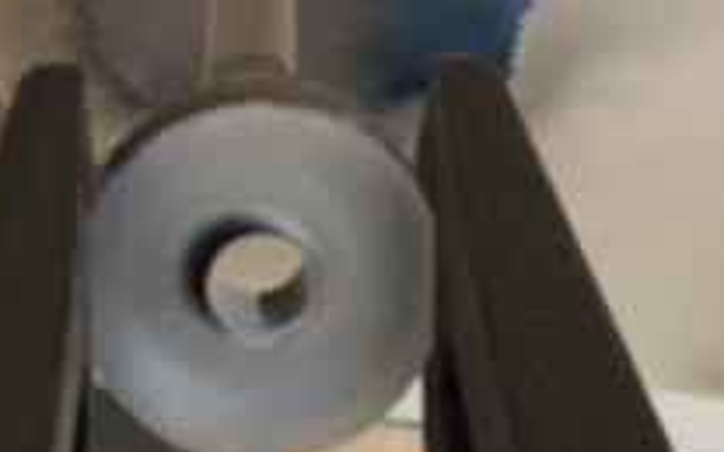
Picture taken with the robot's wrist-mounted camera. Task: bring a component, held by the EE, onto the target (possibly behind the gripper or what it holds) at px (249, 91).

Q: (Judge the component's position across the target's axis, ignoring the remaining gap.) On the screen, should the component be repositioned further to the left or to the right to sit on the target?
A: It should be repositioned further to the left.
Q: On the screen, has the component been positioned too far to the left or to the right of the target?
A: It has been positioned too far to the right.
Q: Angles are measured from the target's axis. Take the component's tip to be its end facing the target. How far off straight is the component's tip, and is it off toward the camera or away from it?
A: 18°, away from the camera
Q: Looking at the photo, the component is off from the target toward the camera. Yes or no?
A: No
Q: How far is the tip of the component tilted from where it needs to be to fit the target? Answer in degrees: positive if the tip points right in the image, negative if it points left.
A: -2°
